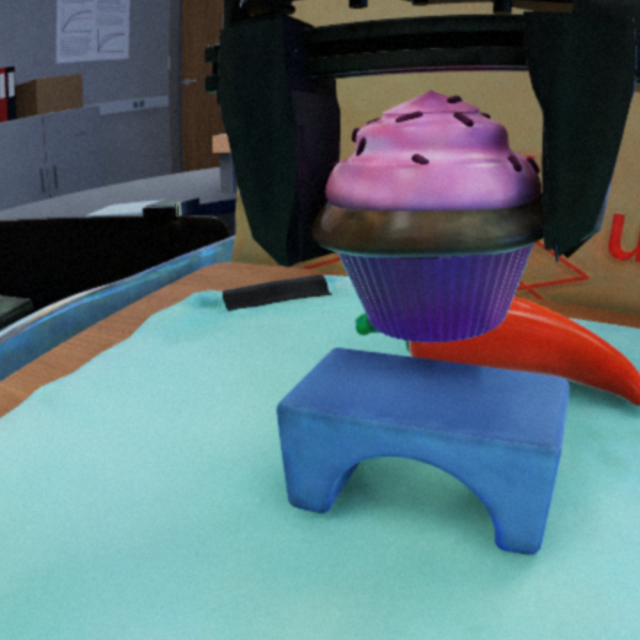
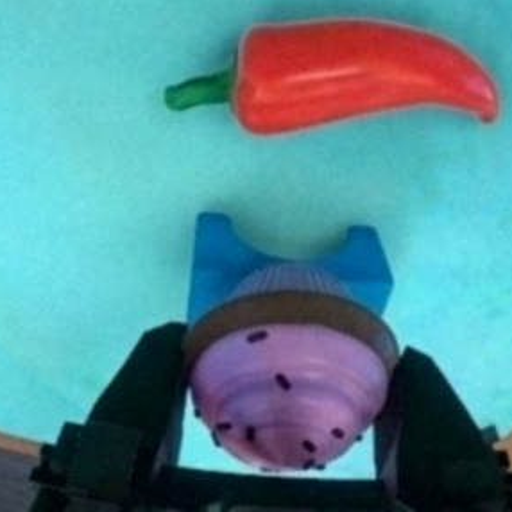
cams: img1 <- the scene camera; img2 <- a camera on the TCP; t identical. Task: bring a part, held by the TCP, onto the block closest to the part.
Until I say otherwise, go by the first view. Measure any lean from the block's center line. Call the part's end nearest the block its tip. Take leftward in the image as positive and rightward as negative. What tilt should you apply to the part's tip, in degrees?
4.3°
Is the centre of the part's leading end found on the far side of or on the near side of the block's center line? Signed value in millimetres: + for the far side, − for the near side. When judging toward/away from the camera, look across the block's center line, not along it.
14.7
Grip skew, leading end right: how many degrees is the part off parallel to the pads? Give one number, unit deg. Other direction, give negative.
0.4
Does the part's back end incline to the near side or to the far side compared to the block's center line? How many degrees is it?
Far side, 0.3 degrees
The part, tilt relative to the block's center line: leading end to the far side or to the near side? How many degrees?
Near side, 0.3 degrees
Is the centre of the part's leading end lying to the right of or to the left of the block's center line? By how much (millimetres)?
Right, 1.1 mm
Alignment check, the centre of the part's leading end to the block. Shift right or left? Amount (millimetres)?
Left, 1.1 mm
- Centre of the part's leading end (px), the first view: [438, 318]
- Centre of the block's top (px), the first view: [430, 386]
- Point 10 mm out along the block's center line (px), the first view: [432, 343]
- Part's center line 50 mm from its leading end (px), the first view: [431, 93]
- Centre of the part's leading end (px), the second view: [291, 303]
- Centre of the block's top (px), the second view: [289, 315]
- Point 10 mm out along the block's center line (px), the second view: [291, 340]
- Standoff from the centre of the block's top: 9.7 mm
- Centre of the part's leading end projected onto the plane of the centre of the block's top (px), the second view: [289, 279]
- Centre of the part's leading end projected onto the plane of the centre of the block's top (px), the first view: [436, 357]
